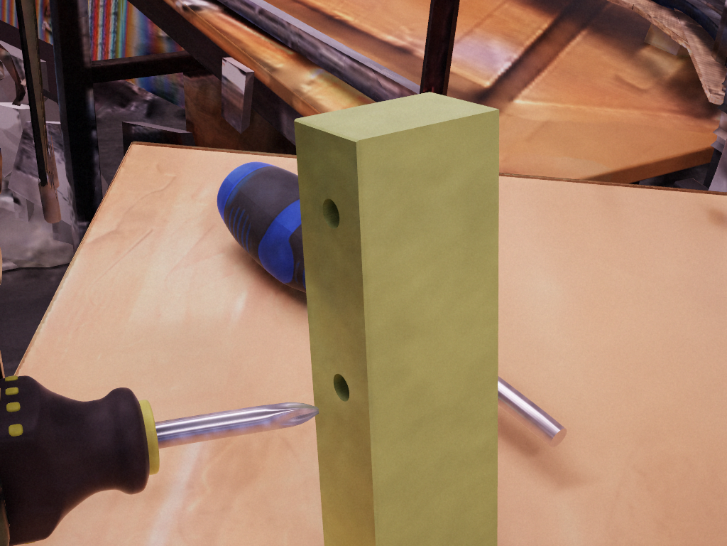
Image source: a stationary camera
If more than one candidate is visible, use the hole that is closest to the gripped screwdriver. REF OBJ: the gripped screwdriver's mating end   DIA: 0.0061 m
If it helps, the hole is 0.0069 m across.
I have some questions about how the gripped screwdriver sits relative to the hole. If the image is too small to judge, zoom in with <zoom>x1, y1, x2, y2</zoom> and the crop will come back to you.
<zoom>190, 300, 400, 510</zoom>
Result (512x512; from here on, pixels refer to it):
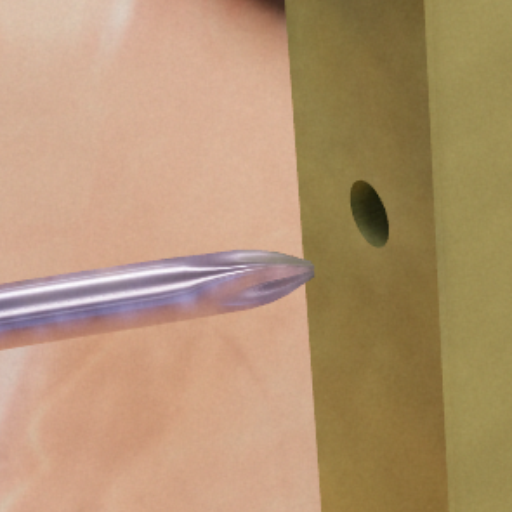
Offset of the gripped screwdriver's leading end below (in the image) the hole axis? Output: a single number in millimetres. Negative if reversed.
+3.1
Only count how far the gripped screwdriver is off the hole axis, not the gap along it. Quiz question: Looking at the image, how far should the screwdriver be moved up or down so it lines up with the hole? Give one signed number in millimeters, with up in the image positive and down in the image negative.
+3.1 mm
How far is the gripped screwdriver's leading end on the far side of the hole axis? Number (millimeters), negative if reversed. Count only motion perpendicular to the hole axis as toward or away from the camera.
+3.2
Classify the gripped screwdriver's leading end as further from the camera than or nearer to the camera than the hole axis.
Further
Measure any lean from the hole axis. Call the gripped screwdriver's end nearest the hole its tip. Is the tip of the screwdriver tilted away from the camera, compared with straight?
No
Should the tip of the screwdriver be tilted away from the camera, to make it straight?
Yes
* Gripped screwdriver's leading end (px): (312, 268)
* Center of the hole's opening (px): (369, 214)
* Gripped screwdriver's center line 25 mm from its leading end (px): (57, 308)
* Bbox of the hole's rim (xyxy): [350, 180, 388, 247]
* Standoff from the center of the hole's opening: 6.1 mm
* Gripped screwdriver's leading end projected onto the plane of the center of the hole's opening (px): (365, 249)
